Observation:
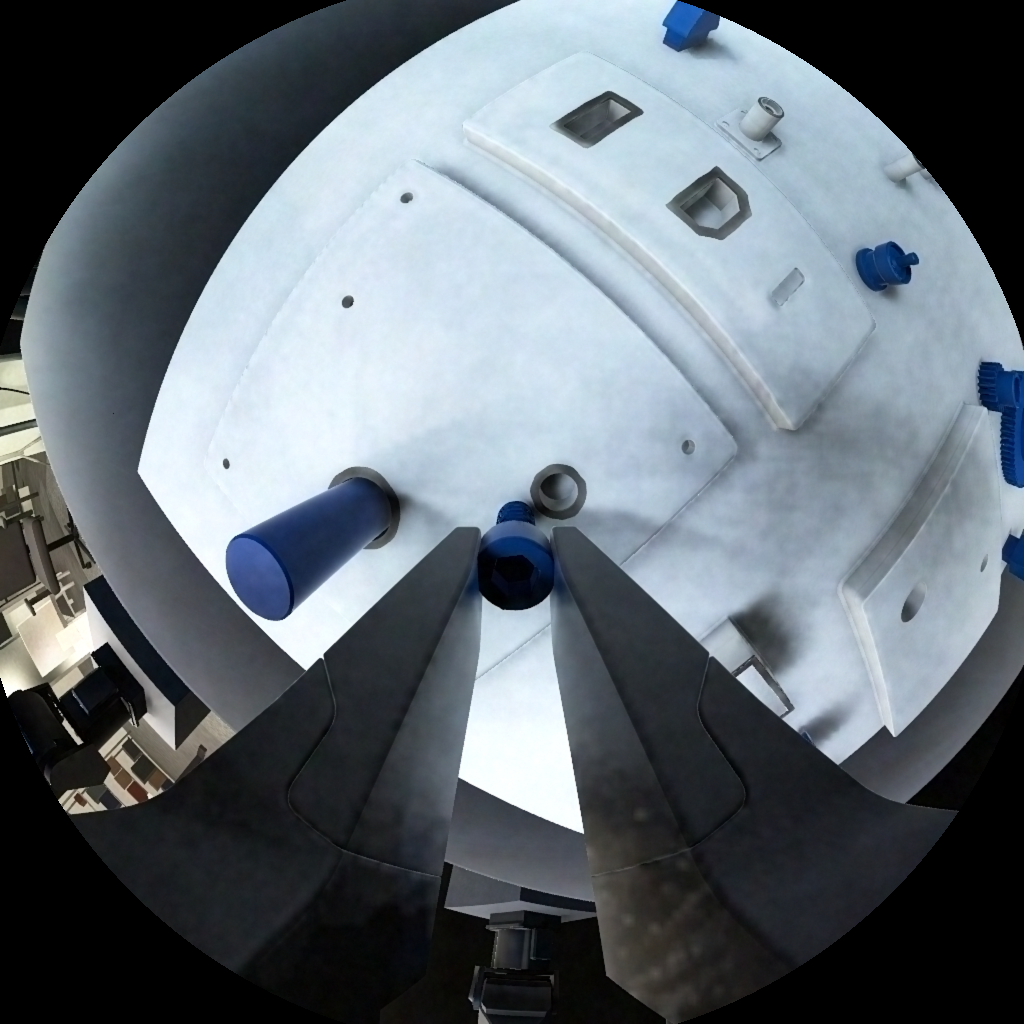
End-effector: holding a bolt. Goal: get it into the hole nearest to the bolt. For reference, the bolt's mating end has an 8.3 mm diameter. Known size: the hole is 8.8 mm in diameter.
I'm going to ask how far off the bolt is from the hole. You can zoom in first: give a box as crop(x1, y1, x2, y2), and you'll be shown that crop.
crop(420, 410, 630, 620)
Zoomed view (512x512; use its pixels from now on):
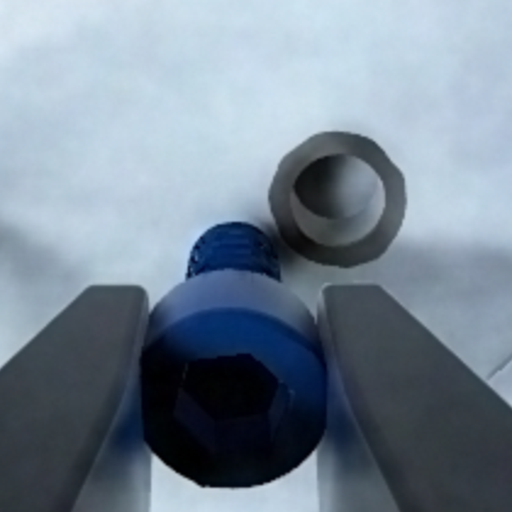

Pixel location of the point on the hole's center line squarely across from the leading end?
(339, 207)

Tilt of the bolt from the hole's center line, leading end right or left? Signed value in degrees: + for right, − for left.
-4

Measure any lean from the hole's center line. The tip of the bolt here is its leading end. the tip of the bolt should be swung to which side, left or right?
right

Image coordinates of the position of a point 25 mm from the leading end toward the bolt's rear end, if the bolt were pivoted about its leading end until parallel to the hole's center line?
(204, 380)

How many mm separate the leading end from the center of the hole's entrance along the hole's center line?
Can't tell exactly from nearly end-on: roughly 0 to 8 mm. A side view would help.

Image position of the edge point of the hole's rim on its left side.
(290, 196)

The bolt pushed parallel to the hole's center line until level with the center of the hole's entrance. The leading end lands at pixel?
(236, 255)

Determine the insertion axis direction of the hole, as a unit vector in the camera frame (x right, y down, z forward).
[0.09, -0.29, 0.95]

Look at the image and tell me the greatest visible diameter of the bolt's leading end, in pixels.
90 px

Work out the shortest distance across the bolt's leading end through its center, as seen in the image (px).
85 px

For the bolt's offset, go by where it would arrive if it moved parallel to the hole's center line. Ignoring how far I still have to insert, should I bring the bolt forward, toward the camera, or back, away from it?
I should bring it forward.

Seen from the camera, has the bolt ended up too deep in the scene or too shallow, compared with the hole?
Too deep

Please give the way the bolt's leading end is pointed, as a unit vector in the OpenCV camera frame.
[0.01, -0.30, 0.95]

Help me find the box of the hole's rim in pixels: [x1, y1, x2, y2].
[290, 154, 385, 246]

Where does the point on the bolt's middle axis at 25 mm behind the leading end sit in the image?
(232, 381)

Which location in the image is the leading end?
(234, 263)

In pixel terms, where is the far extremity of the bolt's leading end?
(231, 305)

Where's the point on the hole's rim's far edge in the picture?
(333, 246)

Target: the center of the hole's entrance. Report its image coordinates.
(338, 201)
